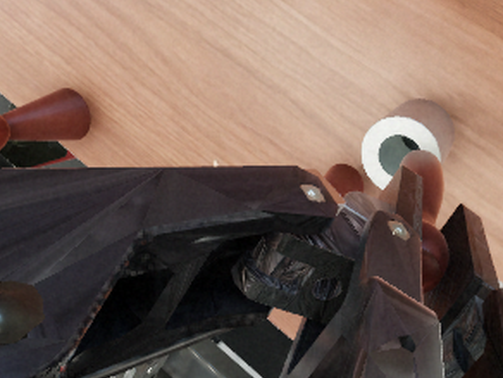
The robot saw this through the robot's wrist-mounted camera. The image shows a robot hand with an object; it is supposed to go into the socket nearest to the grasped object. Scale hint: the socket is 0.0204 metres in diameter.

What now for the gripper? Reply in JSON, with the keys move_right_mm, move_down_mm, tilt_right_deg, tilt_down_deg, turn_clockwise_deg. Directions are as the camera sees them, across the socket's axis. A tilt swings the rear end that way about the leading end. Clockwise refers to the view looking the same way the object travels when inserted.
{"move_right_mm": -10.3, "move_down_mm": -3.0, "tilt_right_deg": -11, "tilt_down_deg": 0, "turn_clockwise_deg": 0}
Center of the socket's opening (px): (399, 157)
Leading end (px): (420, 169)
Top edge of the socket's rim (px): (399, 134)
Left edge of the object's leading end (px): (399, 168)
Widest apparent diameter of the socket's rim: 47 px
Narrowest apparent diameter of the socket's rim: 42 px
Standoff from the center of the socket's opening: 4 mm
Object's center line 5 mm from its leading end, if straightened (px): (418, 173)
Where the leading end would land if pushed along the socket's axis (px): (422, 166)
